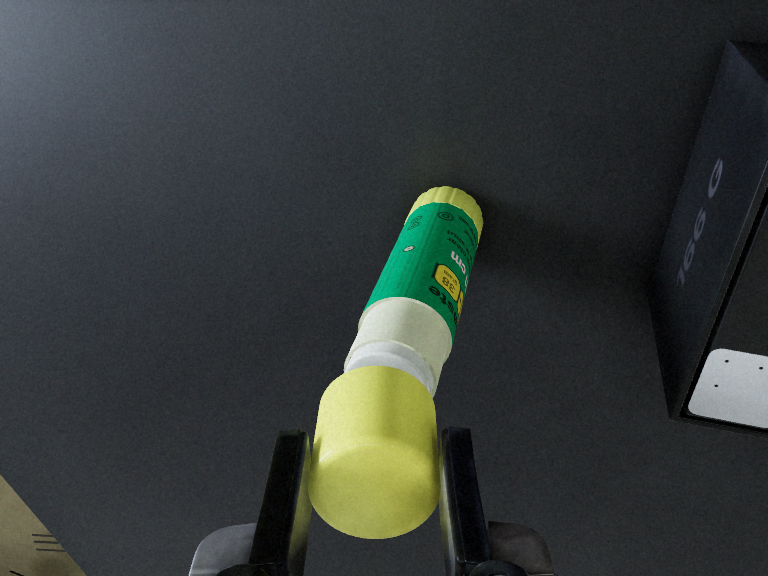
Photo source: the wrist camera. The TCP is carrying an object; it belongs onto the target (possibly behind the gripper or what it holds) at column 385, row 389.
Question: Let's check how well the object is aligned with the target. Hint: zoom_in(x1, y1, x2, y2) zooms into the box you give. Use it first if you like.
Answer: zoom_in(260, 300, 490, 530)
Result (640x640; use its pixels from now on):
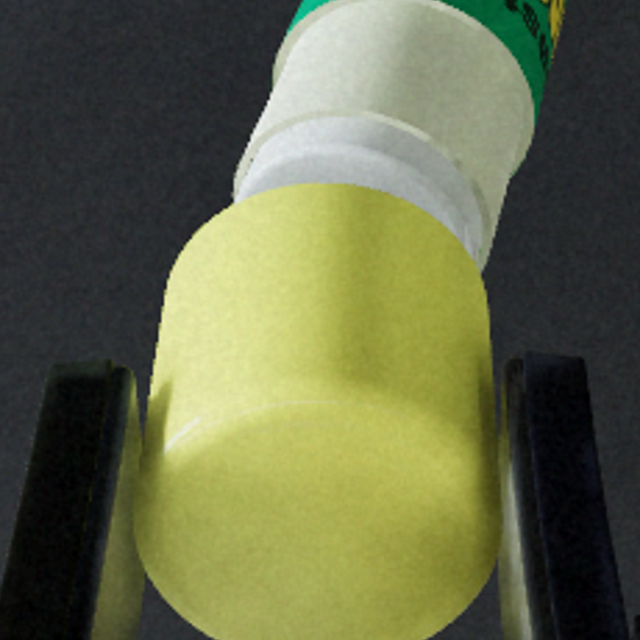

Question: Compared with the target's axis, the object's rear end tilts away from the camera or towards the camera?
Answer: towards

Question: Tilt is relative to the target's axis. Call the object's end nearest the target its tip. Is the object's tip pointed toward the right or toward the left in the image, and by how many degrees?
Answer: Toward the left, 10.8°

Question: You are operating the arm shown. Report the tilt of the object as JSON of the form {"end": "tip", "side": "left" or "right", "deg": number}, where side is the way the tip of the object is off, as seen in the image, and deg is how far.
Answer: {"end": "tip", "side": "left", "deg": 10.8}

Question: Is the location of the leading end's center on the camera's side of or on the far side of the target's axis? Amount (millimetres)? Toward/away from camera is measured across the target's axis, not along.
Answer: far side, 0.1 mm
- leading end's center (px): [326, 316]
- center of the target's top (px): [349, 248]
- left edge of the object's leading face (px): [169, 277]
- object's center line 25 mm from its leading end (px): [318, 503]
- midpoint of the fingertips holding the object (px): [320, 437]
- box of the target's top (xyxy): [229, 146, 473, 344]
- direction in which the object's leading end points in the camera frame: [0.02, -0.46, 0.89]
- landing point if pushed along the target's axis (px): [350, 249]
